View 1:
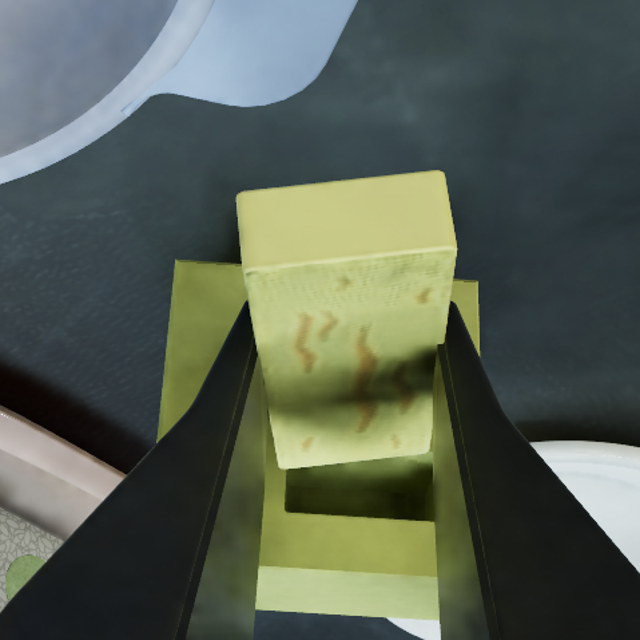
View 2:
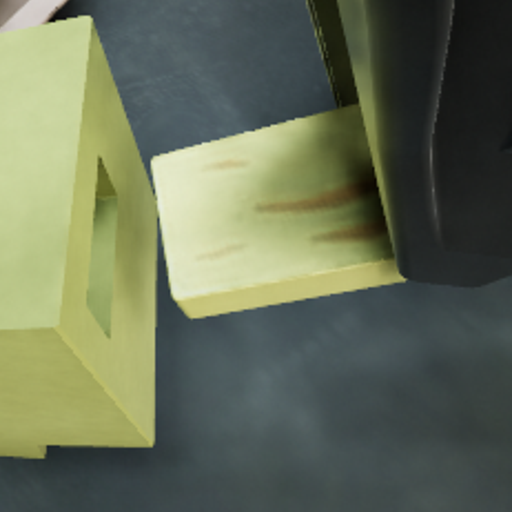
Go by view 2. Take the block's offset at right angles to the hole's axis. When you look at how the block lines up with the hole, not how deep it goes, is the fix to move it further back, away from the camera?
No
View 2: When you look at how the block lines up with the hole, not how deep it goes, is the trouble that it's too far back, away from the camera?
Yes
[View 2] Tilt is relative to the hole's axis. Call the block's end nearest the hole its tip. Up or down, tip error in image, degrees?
Down 7°
